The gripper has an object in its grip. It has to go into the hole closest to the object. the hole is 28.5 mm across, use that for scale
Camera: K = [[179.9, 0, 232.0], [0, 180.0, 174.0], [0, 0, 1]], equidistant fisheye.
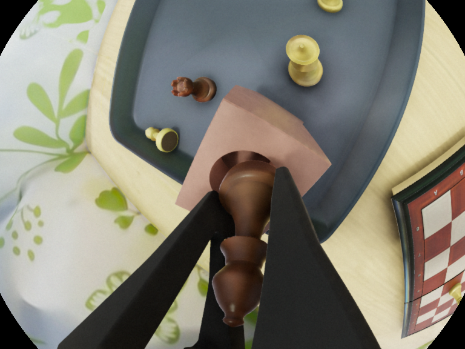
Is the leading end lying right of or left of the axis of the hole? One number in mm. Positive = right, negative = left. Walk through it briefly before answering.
Leading end at (255, 186), hole at (243, 182)
Gap along the axis ≈ 3.2 mm
Pushed straight in, it lands at (255, 181)
Its miss has a component of 11.0 px right
Scale that way ≈ 2.48 px/mm
Offset = 11.0 / 2.48 = 4.4 mm
=> 4.4
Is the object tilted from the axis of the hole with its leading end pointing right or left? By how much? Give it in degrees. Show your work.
Leading end at (255, 186)
30 mm back along its center line: (245, 255)
If it were straight, that would be at (253, 254)
The difference has a component of 8.5 px left
At about 3.73 px/mm, that's 8.5 / 3.73 = 2.3 mm
Its tail end leans asin(2.3 / 30) = 4° that way, so its leading end points right
=> 4 deg right
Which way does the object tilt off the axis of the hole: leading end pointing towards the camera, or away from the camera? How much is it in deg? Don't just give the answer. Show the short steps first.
If it were straight, the object would be seen about 37° from end-on
It's seen about 39° from end-on
Its tail end leans 39 - 37 = 2° away from the camera, so its leading end points towards the camera
=> 2 deg towards
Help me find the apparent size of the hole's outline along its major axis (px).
70
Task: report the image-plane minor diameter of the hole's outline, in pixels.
57
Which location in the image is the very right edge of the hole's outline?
(278, 183)
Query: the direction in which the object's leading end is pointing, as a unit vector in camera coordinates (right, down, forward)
[0.18, -0.57, 0.80]
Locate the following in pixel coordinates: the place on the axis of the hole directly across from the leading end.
(243, 187)
